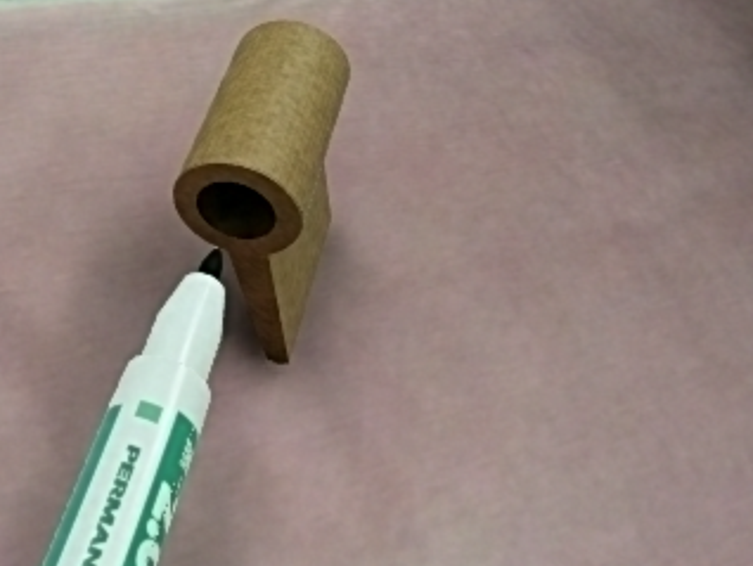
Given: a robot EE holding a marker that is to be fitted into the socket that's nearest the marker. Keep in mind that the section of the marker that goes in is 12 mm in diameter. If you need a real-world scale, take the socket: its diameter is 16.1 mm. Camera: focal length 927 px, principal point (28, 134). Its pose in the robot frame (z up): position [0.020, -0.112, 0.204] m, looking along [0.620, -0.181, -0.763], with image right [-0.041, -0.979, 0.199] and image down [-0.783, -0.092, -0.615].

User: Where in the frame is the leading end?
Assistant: (217, 252)
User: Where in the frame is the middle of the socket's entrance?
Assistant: (235, 211)
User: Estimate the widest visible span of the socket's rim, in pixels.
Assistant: 83
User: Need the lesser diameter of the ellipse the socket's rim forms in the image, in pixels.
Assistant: 53
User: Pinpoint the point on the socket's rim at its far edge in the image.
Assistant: (226, 234)
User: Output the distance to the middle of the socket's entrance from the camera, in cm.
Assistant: 19.0 cm
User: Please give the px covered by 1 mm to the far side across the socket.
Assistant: 3.3
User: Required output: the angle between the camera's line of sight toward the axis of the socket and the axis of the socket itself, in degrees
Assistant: 49
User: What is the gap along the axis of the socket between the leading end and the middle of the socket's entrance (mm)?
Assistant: 9.0
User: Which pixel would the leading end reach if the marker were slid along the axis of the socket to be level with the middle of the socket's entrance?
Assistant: (229, 219)
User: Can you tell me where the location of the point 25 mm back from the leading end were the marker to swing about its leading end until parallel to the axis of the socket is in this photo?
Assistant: (177, 354)
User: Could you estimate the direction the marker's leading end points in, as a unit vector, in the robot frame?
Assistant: [0.89, -0.45, -0.01]
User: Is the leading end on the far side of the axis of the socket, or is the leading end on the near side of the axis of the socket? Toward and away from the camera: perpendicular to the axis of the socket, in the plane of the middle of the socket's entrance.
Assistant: Far side
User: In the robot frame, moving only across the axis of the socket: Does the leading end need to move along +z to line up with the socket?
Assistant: Yes
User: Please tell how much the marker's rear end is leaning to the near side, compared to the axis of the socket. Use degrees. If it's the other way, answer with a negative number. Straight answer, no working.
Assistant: 1
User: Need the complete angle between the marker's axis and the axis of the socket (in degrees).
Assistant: 1
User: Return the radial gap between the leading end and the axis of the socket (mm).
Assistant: 3.0
